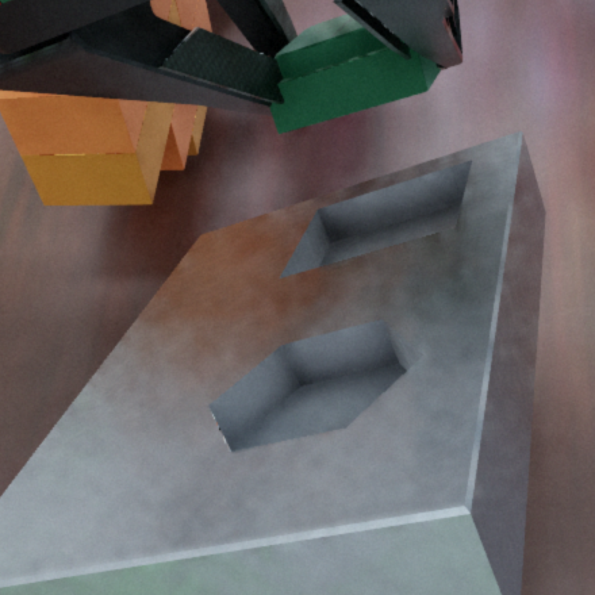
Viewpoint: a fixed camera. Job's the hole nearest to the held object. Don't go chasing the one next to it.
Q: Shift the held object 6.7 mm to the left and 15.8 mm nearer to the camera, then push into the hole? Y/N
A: No. Swing the held object's back end 3° to the left, pivoting on its leading end. Turn it 3° anticlockwise, as seen from its back end. Then make that move, and push it straight in.

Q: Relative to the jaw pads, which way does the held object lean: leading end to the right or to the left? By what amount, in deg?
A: 0°

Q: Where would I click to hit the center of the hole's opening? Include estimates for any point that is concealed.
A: [378, 217]

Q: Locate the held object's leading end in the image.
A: [368, 90]

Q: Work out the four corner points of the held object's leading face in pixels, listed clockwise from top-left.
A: [319, 90], [454, 49], [428, 91], [278, 134]

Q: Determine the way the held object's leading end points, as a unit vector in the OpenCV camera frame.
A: [0.34, 0.82, 0.45]

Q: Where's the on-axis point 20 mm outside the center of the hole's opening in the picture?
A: [344, 124]

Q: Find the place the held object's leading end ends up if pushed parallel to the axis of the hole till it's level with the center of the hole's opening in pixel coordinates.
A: [401, 183]
